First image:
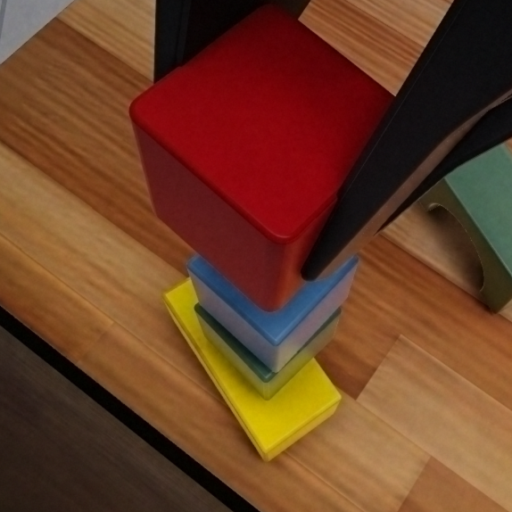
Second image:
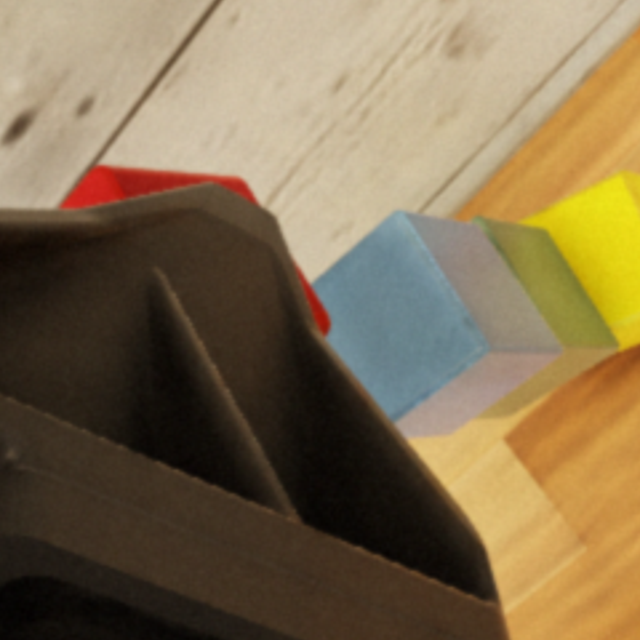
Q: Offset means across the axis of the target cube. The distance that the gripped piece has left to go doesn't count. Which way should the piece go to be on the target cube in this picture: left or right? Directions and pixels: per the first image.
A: right
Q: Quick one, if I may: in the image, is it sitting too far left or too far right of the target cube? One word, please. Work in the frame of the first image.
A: left
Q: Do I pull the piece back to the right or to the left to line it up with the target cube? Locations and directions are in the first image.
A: right
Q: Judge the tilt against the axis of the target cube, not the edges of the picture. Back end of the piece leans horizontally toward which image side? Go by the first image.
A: Right
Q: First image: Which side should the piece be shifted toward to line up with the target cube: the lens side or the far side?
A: the far side
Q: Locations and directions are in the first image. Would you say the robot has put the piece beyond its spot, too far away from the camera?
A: No
